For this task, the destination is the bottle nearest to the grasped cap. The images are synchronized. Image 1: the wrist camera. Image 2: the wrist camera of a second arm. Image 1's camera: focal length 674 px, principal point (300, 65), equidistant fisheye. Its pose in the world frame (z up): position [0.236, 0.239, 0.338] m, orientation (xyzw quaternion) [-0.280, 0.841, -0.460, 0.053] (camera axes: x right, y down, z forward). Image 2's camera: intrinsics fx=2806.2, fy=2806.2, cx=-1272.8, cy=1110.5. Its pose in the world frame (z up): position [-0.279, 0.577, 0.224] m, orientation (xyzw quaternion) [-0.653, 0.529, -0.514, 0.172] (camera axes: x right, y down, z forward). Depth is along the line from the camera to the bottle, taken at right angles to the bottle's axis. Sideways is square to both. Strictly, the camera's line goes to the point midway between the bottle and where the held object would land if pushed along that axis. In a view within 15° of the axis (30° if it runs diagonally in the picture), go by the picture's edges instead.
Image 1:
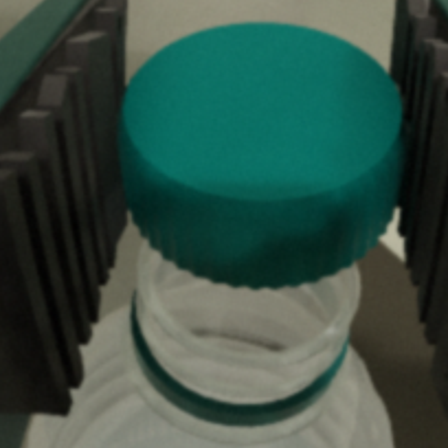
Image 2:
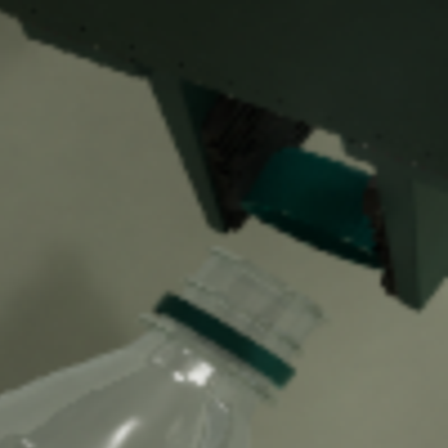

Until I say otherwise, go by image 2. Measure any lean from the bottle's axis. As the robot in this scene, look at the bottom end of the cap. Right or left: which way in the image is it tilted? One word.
right
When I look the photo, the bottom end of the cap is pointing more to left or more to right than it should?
right
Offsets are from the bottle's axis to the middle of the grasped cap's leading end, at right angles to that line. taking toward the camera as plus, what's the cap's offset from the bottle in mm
-4.3 mm
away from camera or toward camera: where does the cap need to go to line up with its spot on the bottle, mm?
toward camera, 4.3 mm
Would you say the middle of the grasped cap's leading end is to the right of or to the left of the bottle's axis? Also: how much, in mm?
right, 1.5 mm
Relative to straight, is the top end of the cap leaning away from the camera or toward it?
It leans 2 degrees away from the camera.
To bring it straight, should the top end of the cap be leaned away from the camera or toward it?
Lean it 2 degrees toward the camera.
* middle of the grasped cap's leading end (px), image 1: (262, 177)
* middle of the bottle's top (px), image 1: (251, 266)
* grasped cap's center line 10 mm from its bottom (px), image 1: (262, 111)
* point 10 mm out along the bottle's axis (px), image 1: (261, 213)
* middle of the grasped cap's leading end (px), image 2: (317, 237)
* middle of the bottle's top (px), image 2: (271, 281)
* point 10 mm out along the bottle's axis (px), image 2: (307, 236)
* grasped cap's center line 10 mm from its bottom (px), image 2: (347, 189)
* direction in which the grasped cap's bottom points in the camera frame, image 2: [-0.41, 0.84, 0.35]
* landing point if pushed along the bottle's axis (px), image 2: (277, 287)
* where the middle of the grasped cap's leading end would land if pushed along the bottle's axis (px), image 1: (250, 237)
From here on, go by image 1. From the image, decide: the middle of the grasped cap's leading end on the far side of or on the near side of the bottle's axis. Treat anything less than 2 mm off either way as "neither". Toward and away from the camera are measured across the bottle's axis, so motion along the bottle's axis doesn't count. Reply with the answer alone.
far side
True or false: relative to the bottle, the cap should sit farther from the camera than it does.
False
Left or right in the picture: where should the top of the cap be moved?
Right
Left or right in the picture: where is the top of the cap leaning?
Left
